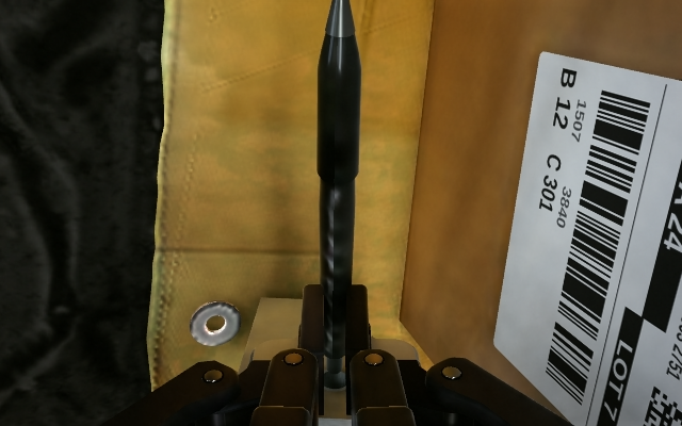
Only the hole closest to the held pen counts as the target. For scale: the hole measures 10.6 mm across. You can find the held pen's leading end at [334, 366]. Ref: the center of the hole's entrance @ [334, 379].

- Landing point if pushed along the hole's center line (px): [334, 372]

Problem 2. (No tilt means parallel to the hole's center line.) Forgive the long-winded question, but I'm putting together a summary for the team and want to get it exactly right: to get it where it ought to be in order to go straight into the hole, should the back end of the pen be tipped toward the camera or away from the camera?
Away
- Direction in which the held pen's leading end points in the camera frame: [-0.02, 0.72, 0.70]
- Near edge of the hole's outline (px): [334, 389]
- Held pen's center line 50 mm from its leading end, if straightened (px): [338, 243]
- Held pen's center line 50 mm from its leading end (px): [335, 280]
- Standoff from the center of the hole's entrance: 2.5 mm
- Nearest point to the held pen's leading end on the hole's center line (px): [334, 373]

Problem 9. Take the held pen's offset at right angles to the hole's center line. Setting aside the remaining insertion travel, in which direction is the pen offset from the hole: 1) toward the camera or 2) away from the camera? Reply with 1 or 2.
2

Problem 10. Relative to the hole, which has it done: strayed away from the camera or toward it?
away
